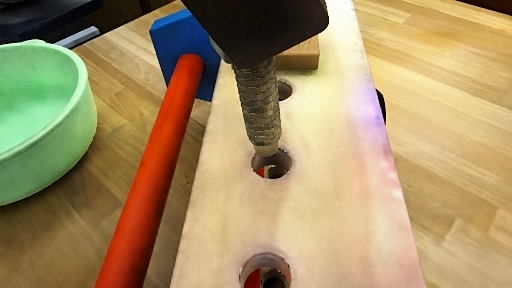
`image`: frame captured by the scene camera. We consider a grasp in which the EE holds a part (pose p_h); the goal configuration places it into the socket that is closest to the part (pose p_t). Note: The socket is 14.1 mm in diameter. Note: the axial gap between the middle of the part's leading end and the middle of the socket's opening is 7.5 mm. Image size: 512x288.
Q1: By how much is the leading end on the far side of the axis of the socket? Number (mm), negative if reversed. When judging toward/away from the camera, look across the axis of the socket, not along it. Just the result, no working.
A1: 0.3
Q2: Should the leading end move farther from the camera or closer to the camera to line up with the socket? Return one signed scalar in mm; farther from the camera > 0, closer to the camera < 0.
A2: -0.3
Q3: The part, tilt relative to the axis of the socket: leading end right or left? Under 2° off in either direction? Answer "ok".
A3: right
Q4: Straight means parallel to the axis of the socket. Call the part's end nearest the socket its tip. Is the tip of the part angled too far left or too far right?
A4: Too far right
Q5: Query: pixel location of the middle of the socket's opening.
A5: [271, 162]
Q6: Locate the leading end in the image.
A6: [266, 148]
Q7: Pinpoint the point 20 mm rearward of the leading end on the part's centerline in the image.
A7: [260, 105]
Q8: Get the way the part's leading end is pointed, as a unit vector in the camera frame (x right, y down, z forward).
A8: [0.12, 0.65, 0.75]
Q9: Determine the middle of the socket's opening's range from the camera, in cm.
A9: 12.3 cm
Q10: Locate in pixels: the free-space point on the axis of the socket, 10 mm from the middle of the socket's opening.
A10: [271, 143]
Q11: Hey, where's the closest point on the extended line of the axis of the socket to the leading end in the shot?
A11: [271, 148]
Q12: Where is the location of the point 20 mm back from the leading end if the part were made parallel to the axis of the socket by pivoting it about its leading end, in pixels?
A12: [265, 103]
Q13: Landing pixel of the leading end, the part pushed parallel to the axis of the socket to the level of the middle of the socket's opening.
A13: [267, 161]
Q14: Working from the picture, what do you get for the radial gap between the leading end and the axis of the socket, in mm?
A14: 1.5
